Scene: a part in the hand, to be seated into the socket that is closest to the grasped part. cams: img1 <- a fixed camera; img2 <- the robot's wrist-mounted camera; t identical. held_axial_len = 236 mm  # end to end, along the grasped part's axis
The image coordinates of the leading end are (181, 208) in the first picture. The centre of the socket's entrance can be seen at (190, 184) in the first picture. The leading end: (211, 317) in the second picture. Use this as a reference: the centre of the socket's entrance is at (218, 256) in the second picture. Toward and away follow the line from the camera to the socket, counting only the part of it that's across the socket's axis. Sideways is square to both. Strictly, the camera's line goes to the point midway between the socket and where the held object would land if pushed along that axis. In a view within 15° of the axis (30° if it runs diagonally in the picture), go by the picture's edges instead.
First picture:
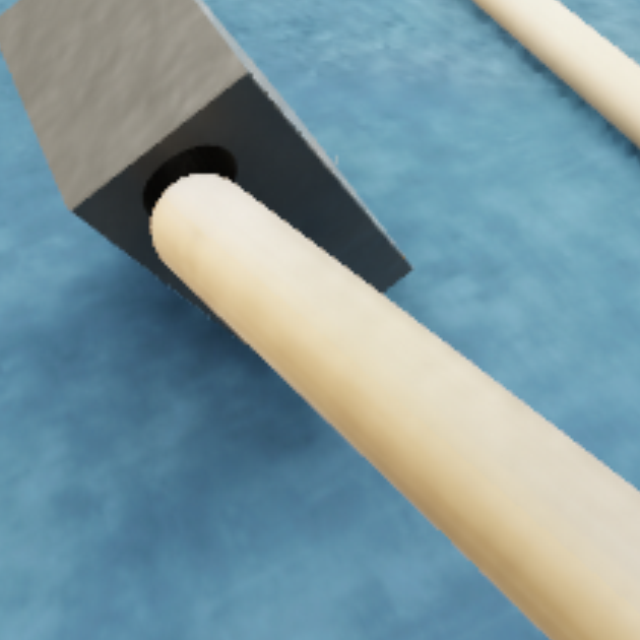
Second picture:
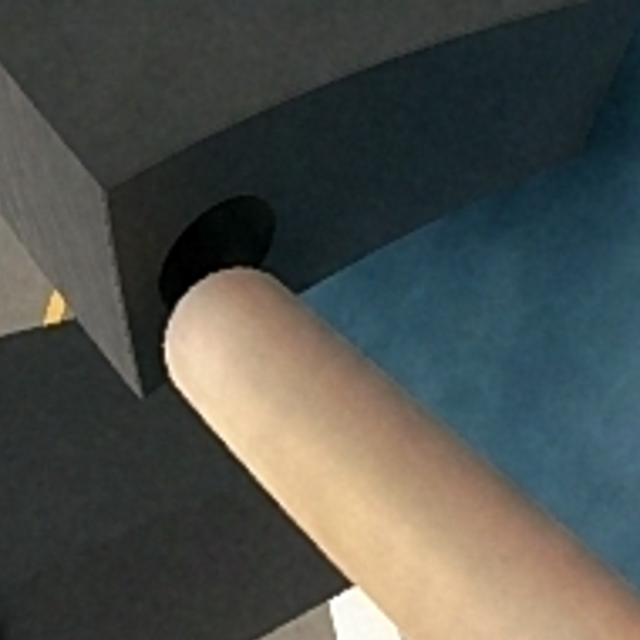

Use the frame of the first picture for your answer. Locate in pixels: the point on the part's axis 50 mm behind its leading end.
(449, 451)

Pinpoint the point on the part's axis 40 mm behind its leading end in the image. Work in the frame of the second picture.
(405, 515)

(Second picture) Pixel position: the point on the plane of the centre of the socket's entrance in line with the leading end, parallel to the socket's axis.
(186, 289)

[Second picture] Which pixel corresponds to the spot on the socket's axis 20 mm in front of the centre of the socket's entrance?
(313, 359)

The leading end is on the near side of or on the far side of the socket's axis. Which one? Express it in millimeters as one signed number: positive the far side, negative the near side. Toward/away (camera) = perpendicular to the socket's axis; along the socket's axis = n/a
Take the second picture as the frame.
0

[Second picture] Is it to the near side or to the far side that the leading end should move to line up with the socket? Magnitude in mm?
0 mm

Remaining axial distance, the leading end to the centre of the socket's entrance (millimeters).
6 mm

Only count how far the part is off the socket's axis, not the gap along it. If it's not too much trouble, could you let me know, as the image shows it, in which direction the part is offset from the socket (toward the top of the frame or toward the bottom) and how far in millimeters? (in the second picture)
Toward the bottom of the frame, 5 mm

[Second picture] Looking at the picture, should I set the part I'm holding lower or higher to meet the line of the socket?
higher

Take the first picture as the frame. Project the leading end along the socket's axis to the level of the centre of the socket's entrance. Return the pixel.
(166, 179)

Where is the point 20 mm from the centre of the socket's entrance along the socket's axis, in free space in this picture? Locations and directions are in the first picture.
(249, 287)

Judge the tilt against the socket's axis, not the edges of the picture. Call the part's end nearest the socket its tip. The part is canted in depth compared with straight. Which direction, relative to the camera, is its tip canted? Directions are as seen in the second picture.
Away from the camera

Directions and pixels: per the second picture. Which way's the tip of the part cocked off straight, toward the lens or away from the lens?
Away
